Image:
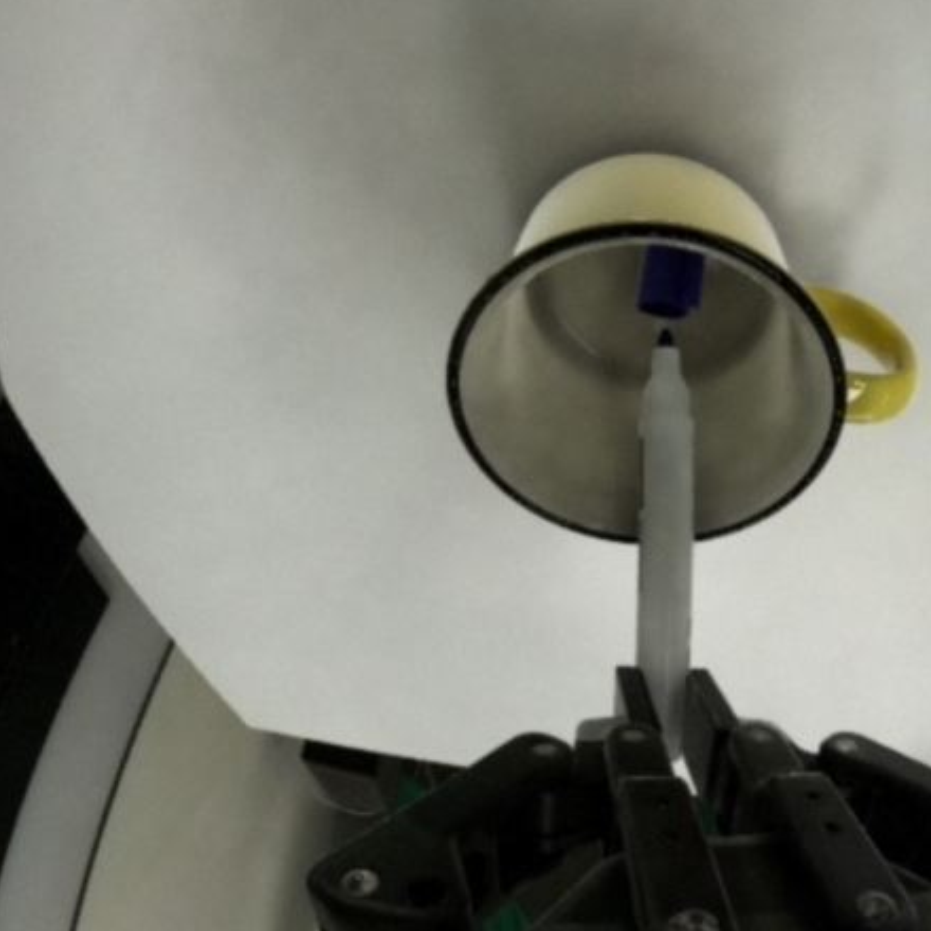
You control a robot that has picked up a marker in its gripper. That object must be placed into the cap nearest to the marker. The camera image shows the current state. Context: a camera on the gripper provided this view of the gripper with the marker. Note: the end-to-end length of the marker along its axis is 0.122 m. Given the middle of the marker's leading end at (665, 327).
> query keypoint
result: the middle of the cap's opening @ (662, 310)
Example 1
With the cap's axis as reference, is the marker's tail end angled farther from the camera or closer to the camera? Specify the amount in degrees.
7° closer

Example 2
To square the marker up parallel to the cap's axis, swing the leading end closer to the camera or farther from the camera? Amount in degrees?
7° closer
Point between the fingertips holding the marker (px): (659, 700)
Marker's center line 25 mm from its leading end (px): (666, 408)
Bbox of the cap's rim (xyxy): [638, 301, 684, 318]
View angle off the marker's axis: 65°
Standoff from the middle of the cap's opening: 4.6 mm
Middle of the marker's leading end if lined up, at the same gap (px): (659, 324)
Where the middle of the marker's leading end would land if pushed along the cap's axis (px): (667, 313)
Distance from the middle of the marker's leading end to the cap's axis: 2.6 mm
